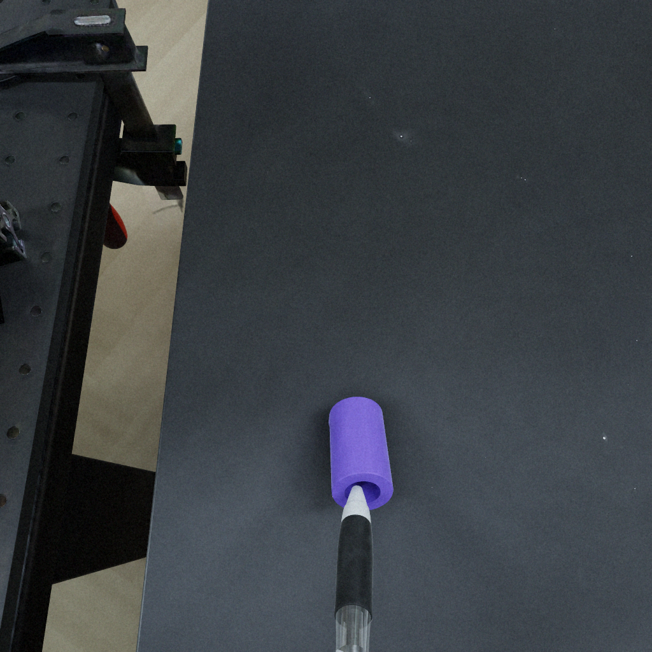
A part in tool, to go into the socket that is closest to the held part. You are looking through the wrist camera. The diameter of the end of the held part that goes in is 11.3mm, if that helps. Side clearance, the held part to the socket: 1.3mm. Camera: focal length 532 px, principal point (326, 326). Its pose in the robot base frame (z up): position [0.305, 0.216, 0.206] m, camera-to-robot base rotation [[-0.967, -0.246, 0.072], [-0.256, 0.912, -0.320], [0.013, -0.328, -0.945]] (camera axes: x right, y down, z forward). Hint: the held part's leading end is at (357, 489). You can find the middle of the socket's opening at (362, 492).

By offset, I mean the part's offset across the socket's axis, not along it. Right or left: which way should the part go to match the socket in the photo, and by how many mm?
Right, 2.0 mm
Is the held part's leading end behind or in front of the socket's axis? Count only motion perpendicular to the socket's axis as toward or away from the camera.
in front
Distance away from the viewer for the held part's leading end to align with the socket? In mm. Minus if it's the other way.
4.4
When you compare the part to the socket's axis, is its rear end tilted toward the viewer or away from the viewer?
toward
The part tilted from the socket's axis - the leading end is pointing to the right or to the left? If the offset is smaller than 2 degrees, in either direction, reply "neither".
right
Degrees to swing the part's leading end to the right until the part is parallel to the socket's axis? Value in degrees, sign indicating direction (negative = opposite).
-4
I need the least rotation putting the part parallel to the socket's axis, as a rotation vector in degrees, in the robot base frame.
[-11, -6, 4]
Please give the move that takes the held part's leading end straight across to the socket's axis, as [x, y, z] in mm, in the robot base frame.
[-2.9, 1.6, -3.4]
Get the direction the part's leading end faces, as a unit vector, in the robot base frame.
[0.10, -0.68, -0.72]
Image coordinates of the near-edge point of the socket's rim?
(361, 481)
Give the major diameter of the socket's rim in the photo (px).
36 px
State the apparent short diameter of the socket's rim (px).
22 px
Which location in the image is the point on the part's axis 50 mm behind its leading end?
(353, 607)
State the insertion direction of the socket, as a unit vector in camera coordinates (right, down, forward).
[-0.02, -0.59, 0.81]
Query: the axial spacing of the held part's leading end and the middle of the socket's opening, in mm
1.3 mm
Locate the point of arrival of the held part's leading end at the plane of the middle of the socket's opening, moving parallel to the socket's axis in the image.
(356, 486)
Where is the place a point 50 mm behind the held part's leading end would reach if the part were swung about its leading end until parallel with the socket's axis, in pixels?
(367, 628)
